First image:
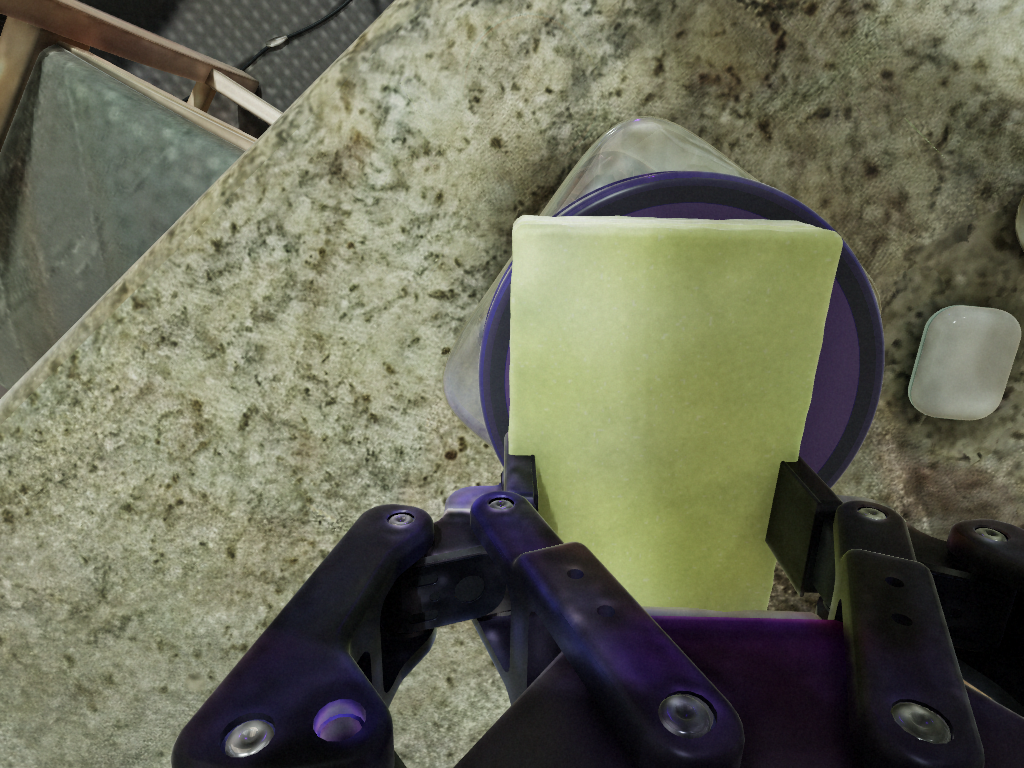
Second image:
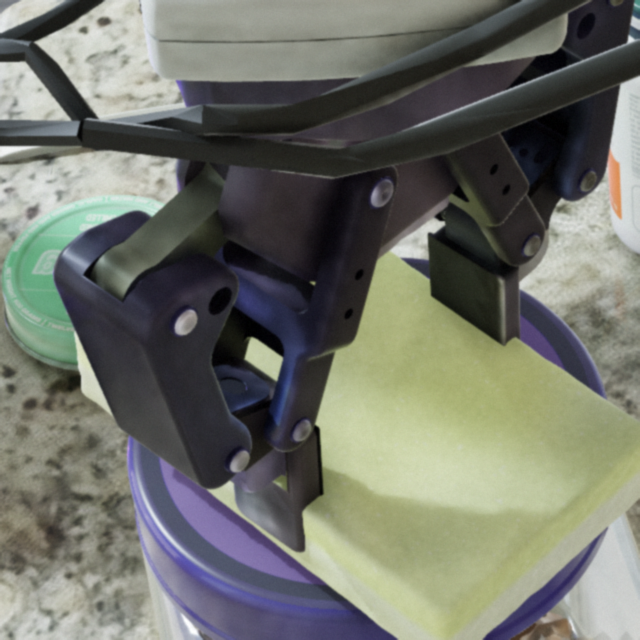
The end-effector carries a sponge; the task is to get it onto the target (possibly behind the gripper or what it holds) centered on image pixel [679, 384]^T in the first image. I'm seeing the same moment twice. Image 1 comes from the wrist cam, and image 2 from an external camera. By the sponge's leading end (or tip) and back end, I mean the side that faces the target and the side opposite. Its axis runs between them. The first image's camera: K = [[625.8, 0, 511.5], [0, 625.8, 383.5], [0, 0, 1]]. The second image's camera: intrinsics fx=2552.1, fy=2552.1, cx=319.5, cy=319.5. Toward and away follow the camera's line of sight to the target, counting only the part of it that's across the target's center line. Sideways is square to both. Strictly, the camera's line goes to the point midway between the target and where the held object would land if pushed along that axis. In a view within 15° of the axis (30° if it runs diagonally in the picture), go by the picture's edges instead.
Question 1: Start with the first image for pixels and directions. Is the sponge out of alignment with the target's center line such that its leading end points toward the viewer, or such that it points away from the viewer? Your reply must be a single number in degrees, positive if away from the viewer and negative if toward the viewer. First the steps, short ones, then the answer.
Leading end at (637, 436)
20 mm back along its center line: (651, 473)
If it were straight, that would be at (649, 466)
The difference has a component of 7.8 px away from the viewer
At about 3.9 px/mm, that's 7.8 / 3.9 = 2.0 mm
Its back end leans asin(2.0 / 20) = 6° that way, so its leading end points toward the viewer
Answer: -6

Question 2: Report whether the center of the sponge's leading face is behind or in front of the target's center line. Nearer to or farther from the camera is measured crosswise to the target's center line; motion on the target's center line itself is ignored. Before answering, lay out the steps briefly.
The first image: leading end at (637, 436), target at (679, 384)
The second image: leading end at (357, 440), target at (365, 420)
Let g be the gap along the axis, d the offset away from the first image's camera, and s the offset to the right in the first image
s ≈ -16.8 mm
In the first image it looks 5.0 mm out along the axis: 0.34 g + 0.93 d + 0.13 s = 5.0
In the second image it looks -4.1 mm out along the axis: 0.68 g - 0.23 d + 0.7 s = -4.1
Solving: g = 12.4 mm, d = 3.2 mm
Answer: behind

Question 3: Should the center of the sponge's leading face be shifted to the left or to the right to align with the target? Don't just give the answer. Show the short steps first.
Leading end at (637, 436), target at (679, 384)
Gap along the axis ≈ 12.5 mm
Pushed straight on, it lands at (631, 421)
Its miss has a component of 60.0 px to the left
Scale that way ≈ 3.57 px/mm
Offset = 60.0 / 3.57 = 16.8 mm
Answer: right
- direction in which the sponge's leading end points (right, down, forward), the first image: [0.02, -0.37, 0.93]
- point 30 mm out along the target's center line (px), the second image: (351, 332)
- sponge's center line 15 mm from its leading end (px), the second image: (357, 397)
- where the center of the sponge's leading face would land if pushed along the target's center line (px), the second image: (363, 475)

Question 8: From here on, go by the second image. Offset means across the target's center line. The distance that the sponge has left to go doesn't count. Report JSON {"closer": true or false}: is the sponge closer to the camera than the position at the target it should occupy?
{"closer": true}
